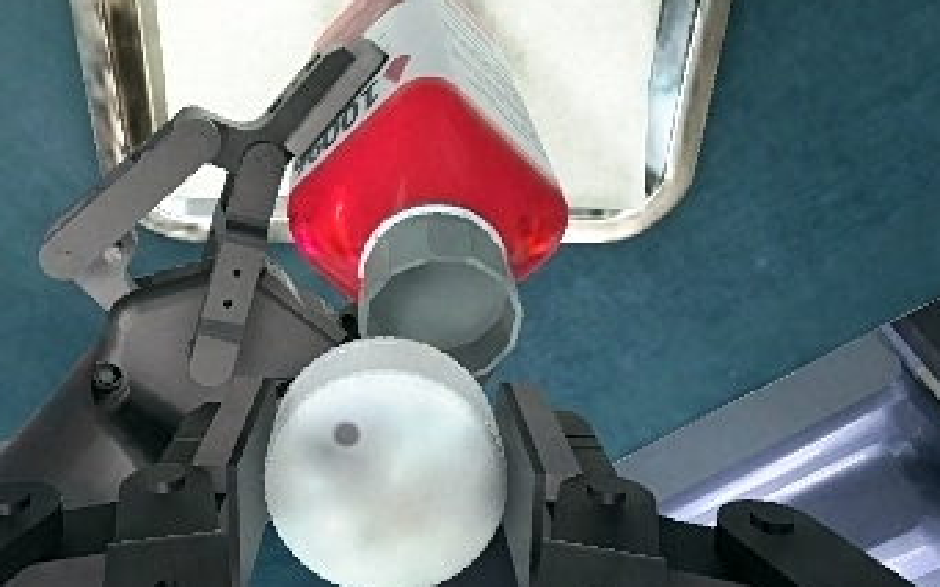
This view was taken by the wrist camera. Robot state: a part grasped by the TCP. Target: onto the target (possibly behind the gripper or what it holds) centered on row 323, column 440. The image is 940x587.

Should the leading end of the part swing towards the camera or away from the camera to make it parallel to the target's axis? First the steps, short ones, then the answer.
If it were straight, the part would be seen about 45° from end-on
It's seen about 25° from end-on
Its back end leans 45 - 25 = 20° towards the camera, so its leading end points away from the camera
Answer: towards
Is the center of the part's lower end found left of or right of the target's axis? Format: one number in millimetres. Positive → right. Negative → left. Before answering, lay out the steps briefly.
Leading end at [384, 441], target at [440, 323]
Gap along the axis ≈ 32.4 mm
Pushed straight on, it lands at [382, 332]
Its miss has a component of 58.0 px left
Scale that way ≈ 4.64 px/mm
Offset = 58.0 / 4.64 = 12.5 mm
Answer: -12.5
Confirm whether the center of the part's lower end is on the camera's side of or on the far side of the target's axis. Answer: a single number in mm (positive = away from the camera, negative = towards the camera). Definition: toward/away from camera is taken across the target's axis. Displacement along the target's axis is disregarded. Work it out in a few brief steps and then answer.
Leading end at [384, 441], target at [440, 323]
Gap along the axis ≈ 32.4 mm
Pushed straight on, it lands at [382, 332]
Its miss has a component of 5.9 px away from the camera
Scale that way ≈ 3.69 px/mm
Offset = 5.9 / 3.69 = 1.6 mm
Answer: 1.6
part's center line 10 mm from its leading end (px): [385, 466]
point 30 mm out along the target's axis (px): [451, 422]
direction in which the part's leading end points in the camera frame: [0.03, -0.19, 0.98]
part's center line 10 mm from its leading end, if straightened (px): [385, 482]
